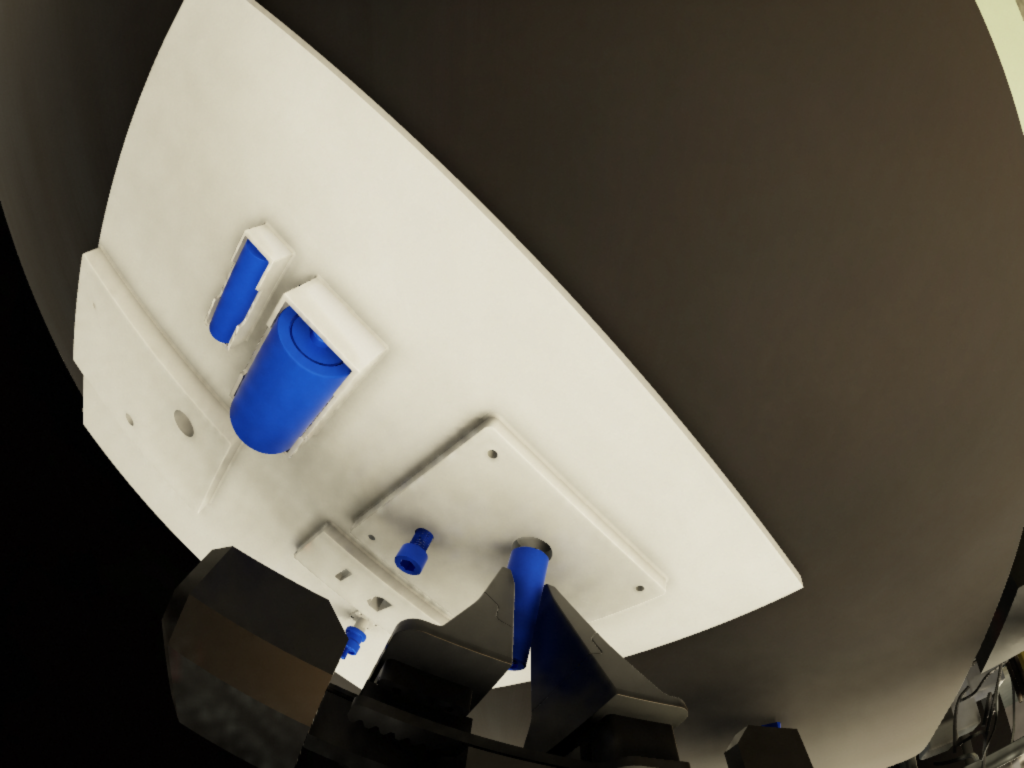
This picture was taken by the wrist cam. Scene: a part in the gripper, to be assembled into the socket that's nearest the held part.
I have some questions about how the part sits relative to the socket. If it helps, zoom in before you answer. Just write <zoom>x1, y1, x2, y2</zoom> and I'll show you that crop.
<zoom>470, 490, 590, 610</zoom>
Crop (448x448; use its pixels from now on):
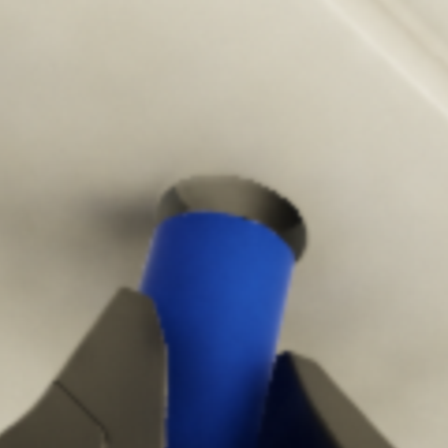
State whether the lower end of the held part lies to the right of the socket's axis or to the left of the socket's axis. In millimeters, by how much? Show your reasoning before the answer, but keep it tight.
Leading end at (223, 249), socket at (231, 228)
Gap along the axis ≈ 3.1 mm
Pushed straight in, it lands at (229, 229)
Its miss has a component of 1.3 px to the left
Scale that way ≈ 8.85 px/mm
Offset = 1.3 / 8.85 = 0.1 mm
Final answer: 0.1 mm left
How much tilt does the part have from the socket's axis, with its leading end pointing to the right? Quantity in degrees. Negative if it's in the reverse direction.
-3
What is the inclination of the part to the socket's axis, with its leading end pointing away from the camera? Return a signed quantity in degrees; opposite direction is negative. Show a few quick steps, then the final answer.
If it were straight, the part would be seen about 50° from end-on
It's seen about 58° from end-on
Its rear end leans 58 - 50 = 8° further from the camera, so its leading end points nearer to the camera
Final answer: -8
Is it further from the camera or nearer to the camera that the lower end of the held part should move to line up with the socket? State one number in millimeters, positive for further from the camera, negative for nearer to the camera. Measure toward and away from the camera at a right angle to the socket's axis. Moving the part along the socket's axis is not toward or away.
-0.2
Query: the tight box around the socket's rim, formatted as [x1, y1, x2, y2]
[157, 176, 306, 277]
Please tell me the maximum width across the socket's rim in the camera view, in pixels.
153
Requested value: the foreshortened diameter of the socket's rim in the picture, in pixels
97
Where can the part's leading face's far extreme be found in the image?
(212, 283)
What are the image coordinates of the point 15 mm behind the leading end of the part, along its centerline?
(196, 362)
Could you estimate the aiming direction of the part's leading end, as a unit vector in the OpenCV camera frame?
[0.22, -0.58, 0.78]
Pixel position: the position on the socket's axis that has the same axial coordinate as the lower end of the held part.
(225, 248)
